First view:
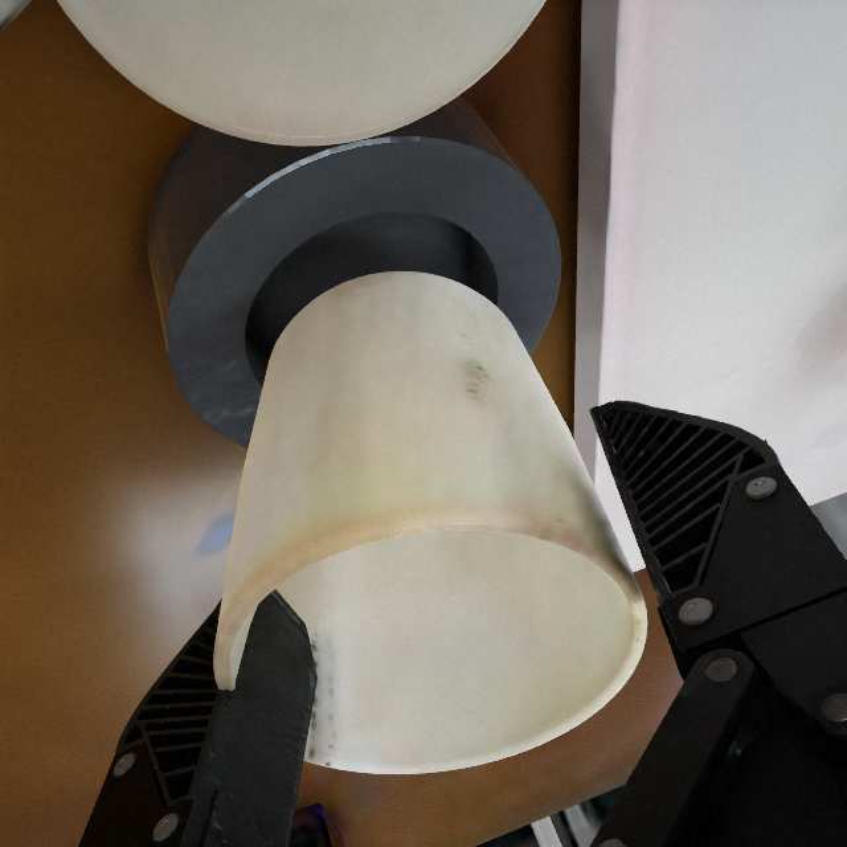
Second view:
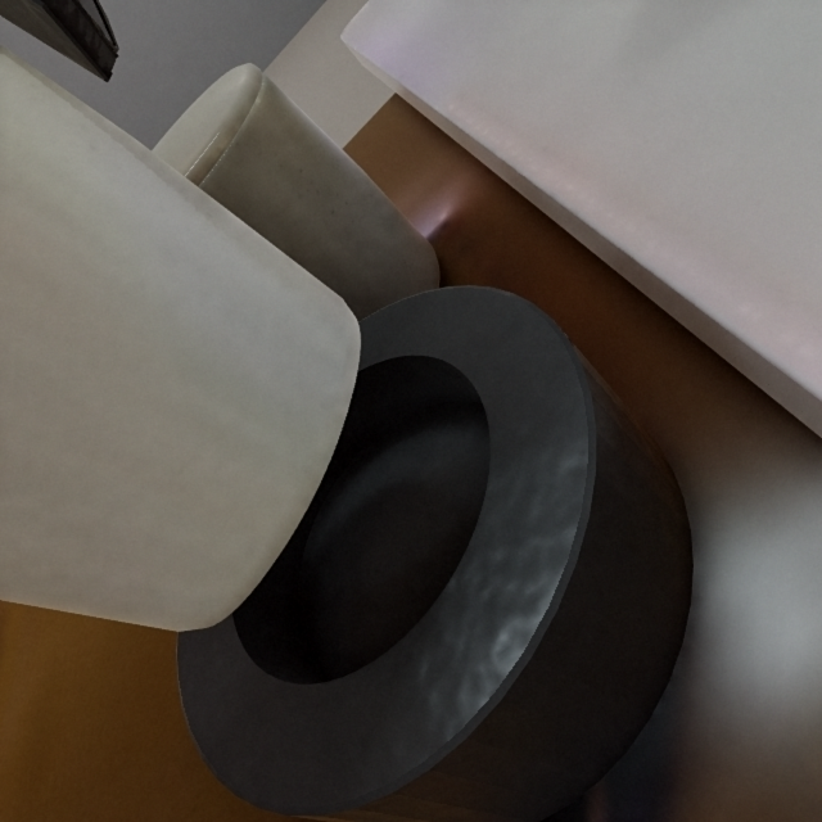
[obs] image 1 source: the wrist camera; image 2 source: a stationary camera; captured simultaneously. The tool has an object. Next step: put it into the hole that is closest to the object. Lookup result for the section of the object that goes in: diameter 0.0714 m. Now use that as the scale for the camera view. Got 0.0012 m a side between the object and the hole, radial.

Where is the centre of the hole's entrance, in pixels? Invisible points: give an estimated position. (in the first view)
x=376, y=325
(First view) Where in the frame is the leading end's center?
x=396, y=374
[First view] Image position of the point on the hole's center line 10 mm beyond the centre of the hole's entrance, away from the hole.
x=386, y=348
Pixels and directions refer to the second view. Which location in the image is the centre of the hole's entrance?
x=345, y=500
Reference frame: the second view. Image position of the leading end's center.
x=272, y=460
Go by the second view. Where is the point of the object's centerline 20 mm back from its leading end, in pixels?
x=174, y=416
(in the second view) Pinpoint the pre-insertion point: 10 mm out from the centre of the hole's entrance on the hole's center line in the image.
x=311, y=480
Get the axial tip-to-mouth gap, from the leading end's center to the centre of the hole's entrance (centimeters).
2.0 cm
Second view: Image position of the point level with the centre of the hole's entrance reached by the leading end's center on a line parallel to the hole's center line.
x=343, y=502
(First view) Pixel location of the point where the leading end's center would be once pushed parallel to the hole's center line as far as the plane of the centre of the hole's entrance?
x=374, y=327
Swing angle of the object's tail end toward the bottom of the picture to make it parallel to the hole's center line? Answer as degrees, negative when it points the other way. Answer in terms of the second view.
-5.9
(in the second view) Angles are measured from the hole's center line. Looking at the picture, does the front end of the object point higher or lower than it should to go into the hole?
higher
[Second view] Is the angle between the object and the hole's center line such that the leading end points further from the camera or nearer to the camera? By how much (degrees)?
Nearer, 13.1 degrees
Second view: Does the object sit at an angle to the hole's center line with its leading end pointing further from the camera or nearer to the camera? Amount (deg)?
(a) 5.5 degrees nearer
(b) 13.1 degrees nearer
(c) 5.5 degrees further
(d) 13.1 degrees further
b
